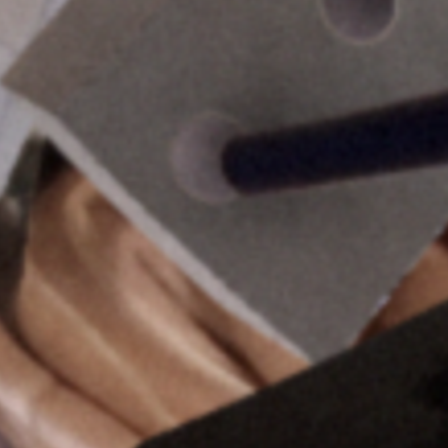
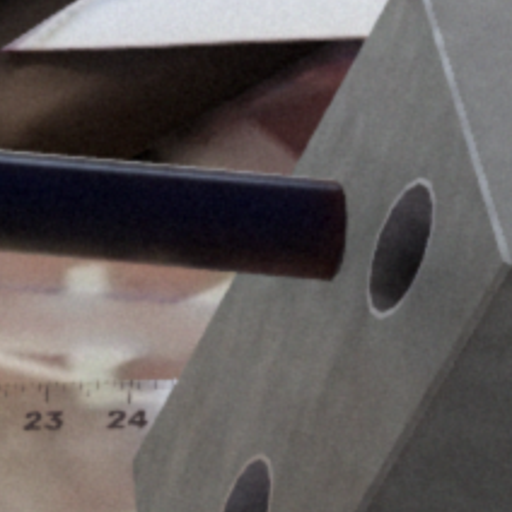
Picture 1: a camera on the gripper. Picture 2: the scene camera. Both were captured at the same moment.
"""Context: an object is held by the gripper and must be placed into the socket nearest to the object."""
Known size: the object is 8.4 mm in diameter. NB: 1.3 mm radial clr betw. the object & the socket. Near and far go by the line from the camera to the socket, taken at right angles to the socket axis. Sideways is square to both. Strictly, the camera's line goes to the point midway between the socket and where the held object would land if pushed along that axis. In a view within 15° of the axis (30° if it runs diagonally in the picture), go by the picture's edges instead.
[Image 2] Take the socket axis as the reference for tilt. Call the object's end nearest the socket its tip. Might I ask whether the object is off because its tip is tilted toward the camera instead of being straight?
Yes

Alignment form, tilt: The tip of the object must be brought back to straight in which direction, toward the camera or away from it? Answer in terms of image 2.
The tip must be brought back 8.3° away from the camera.

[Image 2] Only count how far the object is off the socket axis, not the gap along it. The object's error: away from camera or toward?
Away from the camera.

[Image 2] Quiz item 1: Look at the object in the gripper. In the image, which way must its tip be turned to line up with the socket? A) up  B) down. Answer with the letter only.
B

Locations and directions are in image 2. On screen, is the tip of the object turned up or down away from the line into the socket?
up
